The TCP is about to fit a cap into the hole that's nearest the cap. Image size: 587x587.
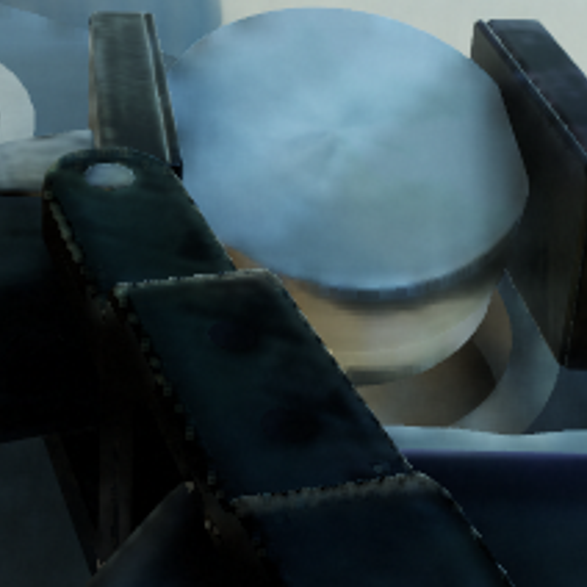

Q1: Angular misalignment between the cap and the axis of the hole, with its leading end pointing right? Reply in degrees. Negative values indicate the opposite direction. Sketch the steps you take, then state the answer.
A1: Leading end at (320, 238)
10 mm back along its center line: (329, 180)
If it were straight, that would be at (324, 165)
The difference has a component of 5.5 px right
At about 9.46 px/mm, that's 5.5 / 9.46 = 0.6 mm
Its back end leans asin(0.6 / 10) = 3° that way, so its leading end points left
So: -3

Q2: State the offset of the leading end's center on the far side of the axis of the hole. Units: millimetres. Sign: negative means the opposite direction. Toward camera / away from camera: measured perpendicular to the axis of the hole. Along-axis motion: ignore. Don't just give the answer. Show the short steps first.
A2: Leading end at (320, 238), hole at (317, 305)
Gap along the axis ≈ 5.2 mm
Pushed straight in, it lands at (317, 274)
Its miss has a component of 31.3 px to the far side
Scale that way ≈ 5.87 px/mm
Offset = 31.3 / 5.87 = 5.3 mm
So: 5.3

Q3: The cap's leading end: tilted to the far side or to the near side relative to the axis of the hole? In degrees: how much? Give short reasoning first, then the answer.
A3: Leading end at (320, 238)
10 mm back along its center line: (329, 180)
If it were straight, that would be at (324, 165)
The difference has a component of 12.4 px to the near side
At about 5.43 px/mm, that's 12.4 / 5.43 = 2.3 mm
Its back end leans asin(2.3 / 10) = 13° that way, so its leading end points to the far side
So: far side, 13°
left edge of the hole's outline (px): (134, 283)
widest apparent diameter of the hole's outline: 380 px
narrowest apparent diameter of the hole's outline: 248 px
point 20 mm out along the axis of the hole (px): (327, 157)
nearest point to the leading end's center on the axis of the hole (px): (319, 268)
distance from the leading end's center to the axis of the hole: 5.3 mm
